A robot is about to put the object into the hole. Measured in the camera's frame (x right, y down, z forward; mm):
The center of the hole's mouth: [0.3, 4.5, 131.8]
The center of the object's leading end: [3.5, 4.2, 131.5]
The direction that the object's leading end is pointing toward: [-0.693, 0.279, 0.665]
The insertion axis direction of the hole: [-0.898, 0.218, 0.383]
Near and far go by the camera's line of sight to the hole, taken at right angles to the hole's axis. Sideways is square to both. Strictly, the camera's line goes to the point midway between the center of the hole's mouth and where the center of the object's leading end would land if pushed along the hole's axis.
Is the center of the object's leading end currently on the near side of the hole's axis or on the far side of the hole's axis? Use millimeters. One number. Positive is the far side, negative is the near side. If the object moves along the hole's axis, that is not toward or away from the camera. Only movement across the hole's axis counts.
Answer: 1.0
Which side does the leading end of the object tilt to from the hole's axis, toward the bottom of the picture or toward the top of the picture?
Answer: down
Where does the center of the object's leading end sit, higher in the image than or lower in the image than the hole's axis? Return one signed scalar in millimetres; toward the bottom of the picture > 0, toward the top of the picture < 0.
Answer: 0.4
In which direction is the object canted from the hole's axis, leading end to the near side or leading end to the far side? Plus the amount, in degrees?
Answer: far side, 20°
